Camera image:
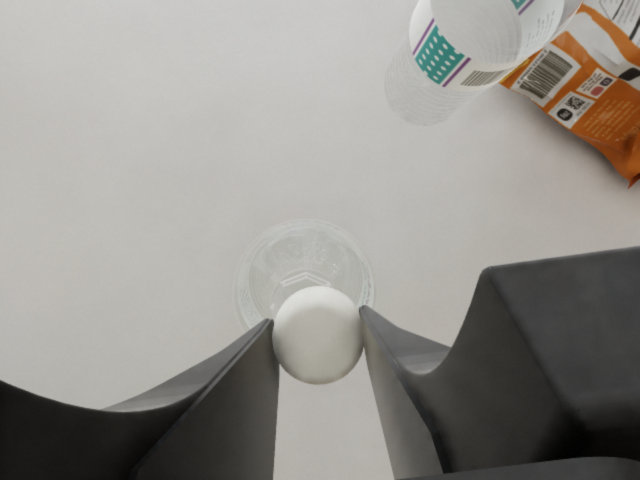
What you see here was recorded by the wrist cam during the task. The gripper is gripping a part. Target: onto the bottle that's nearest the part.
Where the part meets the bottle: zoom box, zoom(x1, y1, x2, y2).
zoom(200, 200, 410, 410)
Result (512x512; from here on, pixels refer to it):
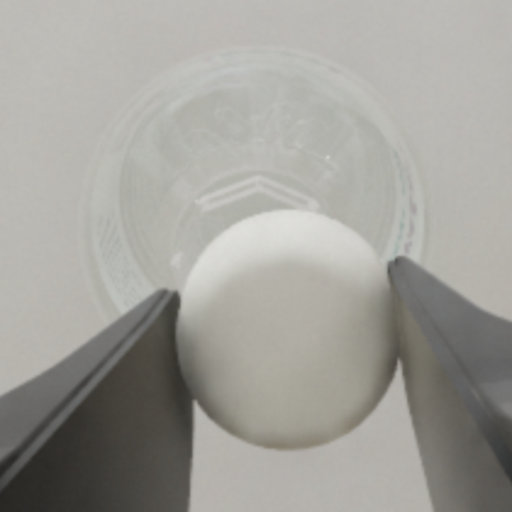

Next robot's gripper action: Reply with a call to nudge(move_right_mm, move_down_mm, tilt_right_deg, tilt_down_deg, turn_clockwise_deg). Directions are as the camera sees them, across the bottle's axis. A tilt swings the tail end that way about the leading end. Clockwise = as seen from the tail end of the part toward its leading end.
nudge(-4.2, -5.9, 2, -5, 0)

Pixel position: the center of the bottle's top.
(257, 266)

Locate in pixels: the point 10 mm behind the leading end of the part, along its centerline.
(287, 340)

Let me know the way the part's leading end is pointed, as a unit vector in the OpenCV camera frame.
[0.02, -0.10, 0.99]

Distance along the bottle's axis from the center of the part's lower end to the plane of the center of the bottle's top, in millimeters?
Hard to tell from nearly end-on: roughly 0 to 6 mm. A side view would help.

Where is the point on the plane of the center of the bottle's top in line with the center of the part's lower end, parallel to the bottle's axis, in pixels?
(288, 310)
